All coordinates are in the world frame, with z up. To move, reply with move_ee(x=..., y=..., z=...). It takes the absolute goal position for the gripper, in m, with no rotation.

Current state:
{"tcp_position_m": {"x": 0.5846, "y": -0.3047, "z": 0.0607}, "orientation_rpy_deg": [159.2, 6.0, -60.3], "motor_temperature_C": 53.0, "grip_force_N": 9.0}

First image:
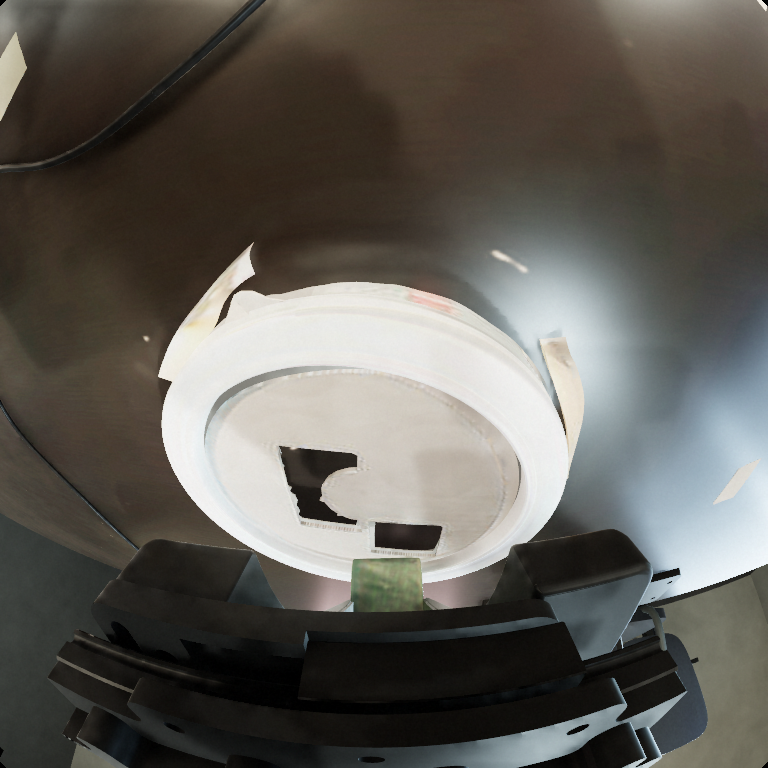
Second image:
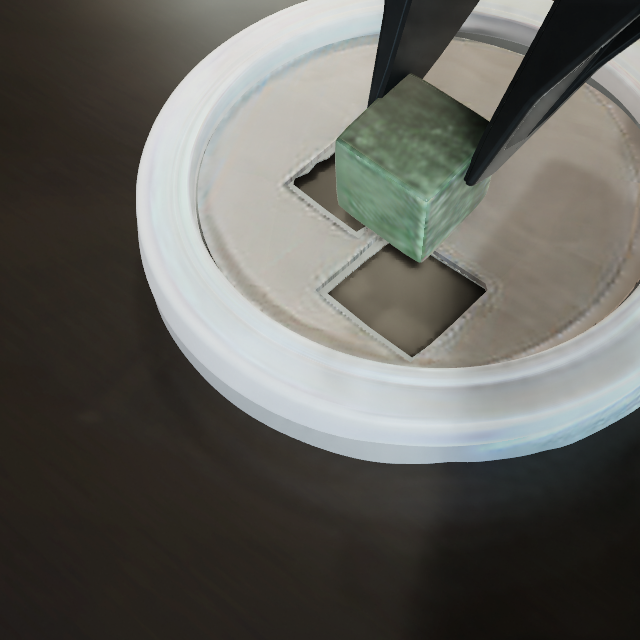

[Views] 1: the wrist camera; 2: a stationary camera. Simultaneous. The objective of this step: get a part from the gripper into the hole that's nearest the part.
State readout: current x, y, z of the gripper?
{"x": 0.5846, "y": -0.3047, "z": 0.0607}
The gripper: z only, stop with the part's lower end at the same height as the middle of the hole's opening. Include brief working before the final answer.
Now at {"x": 0.5846, "y": -0.3047, "z": 0.0607}
Move by {"x": 0.0000, "y": 0.0000, "z": -0.0222}
x: 0.5846 + 0.0000 = 0.5846
y: -0.3047 + 0.0000 = -0.3047
z: 0.0607 - 0.0222 = 0.0385
Answer: move_ee(x=0.5846, y=-0.3047, z=0.0385)
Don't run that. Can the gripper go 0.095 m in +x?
move_ee(x=0.6796, y=-0.3047, z=0.0607)
